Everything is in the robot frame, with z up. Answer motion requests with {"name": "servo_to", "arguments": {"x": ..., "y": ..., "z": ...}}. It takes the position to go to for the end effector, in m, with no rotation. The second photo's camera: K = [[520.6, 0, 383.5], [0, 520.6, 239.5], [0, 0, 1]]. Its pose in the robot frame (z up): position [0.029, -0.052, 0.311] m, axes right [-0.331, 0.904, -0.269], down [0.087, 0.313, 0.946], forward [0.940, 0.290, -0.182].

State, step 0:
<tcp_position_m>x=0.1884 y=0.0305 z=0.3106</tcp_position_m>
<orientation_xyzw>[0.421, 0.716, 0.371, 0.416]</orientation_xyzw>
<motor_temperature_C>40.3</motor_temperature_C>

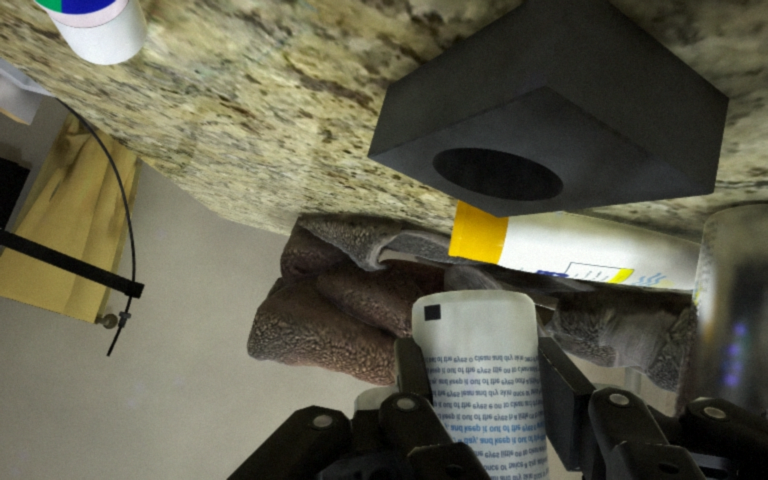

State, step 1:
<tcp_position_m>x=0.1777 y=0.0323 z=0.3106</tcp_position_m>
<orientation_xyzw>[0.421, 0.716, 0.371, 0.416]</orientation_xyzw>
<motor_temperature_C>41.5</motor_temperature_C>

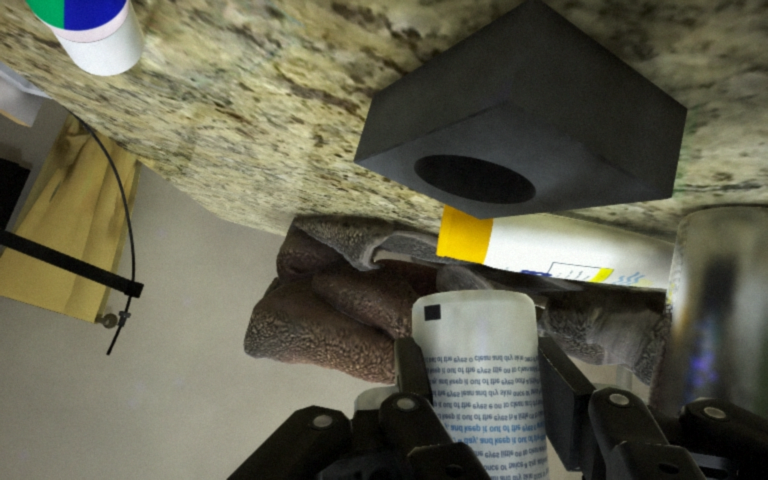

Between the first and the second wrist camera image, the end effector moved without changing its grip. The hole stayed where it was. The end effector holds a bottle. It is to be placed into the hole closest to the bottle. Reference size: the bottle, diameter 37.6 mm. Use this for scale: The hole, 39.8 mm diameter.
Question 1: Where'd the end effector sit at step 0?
x=0.1884 y=0.0305 z=0.3106
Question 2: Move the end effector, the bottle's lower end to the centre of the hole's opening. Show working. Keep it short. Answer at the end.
Now at x=0.1777 y=0.0323 z=0.3106
Move by x=0.0011 y=-0.0088 z=-0.0360
x: 0.1777 + 0.0011 = 0.1788
y: 0.0323 - 0.0088 = 0.0235
z: 0.3106 - 0.0360 = 0.2746
So: {"name": "servo_to", "arguments": {"x": 0.1788, "y": 0.0235, "z": 0.2746}}
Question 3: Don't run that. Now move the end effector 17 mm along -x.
{"name": "servo_to", "arguments": {"x": 0.1607, "y": 0.0323, "z": 0.3106}}
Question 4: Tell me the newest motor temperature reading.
41.5 C
